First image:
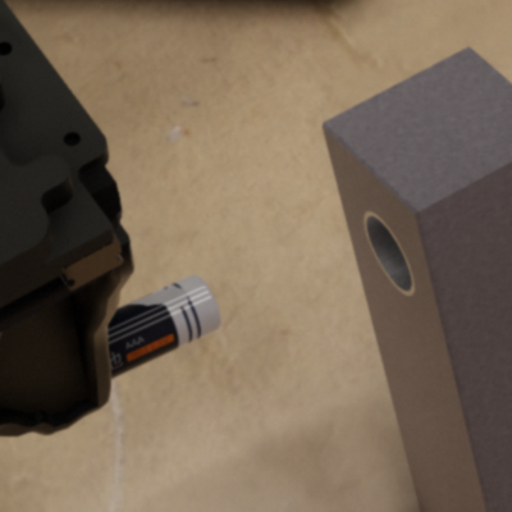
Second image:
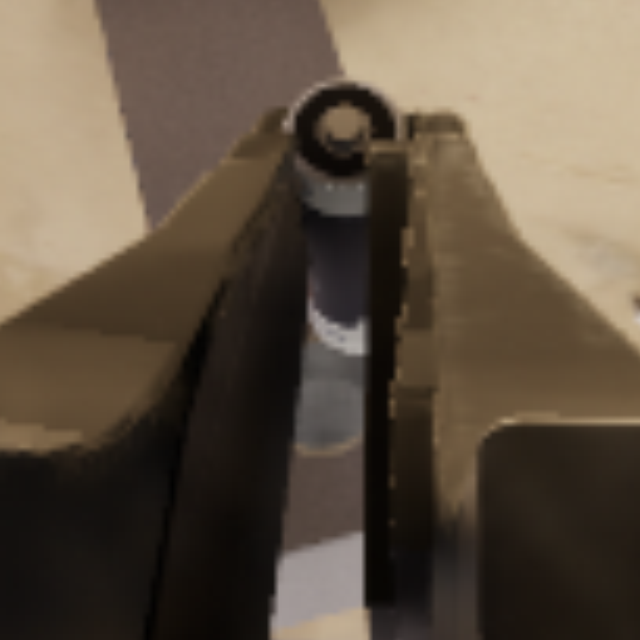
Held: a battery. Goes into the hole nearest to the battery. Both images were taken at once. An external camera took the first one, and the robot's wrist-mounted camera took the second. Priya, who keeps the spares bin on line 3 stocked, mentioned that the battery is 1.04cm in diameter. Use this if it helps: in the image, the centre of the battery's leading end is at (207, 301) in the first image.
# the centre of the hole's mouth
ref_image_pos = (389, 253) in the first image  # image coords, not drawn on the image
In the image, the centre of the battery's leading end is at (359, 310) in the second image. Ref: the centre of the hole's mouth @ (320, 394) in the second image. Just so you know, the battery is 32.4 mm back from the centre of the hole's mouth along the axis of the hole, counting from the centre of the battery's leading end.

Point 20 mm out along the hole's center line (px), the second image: (310, 326)
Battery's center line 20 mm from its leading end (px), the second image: (352, 236)
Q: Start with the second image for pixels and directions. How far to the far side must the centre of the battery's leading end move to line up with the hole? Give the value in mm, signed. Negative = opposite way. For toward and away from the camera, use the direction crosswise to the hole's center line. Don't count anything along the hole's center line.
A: 5
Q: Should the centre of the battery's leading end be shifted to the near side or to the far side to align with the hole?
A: Far side
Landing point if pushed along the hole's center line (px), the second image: (369, 425)
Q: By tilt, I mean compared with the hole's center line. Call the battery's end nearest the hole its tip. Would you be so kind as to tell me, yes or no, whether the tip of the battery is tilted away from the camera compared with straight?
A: Yes
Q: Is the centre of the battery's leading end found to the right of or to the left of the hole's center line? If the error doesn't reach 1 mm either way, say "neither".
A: Right
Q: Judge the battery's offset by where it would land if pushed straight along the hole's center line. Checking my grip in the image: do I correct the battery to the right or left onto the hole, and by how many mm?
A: Left, 6 mm
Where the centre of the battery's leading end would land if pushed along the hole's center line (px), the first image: (369, 215)
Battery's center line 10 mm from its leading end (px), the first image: (156, 324)
